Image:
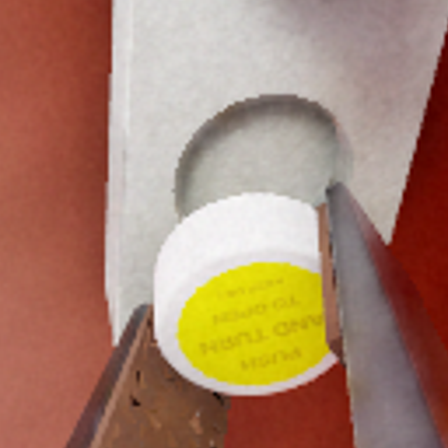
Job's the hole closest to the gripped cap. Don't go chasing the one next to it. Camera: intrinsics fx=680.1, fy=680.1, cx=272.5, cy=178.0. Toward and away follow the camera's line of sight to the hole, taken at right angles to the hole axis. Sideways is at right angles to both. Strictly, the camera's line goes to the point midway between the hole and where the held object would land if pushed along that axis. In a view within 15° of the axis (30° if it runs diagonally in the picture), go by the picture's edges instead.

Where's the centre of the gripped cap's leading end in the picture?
[252, 273]
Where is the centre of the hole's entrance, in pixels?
[266, 181]
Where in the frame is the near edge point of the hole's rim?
[229, 106]
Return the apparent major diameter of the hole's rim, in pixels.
188 px
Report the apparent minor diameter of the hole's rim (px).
155 px
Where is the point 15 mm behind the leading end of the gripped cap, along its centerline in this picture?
[261, 327]
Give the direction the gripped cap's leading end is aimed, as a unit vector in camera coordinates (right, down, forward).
[-0.13, -0.53, 0.84]
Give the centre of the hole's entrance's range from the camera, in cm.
14.5 cm
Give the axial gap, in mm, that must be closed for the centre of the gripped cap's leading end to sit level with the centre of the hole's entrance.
17.4 mm
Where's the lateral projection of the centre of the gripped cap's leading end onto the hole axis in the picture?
[292, 225]
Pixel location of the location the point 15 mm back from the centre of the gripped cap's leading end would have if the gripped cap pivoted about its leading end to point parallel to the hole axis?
[275, 324]
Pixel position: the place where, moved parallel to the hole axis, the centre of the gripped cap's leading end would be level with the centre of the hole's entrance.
[230, 225]
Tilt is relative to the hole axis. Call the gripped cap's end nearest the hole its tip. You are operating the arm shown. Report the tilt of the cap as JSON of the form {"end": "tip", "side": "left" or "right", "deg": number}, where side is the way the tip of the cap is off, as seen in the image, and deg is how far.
{"end": "tip", "side": "right", "deg": 10}
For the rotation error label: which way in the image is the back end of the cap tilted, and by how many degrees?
Left, 10°
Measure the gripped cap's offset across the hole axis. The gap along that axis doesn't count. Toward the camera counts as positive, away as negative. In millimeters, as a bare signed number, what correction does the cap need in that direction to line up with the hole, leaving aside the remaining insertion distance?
5.9
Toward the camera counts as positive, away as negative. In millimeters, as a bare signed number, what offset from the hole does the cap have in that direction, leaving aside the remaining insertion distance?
-5.9
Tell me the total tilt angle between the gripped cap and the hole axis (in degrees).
10 deg
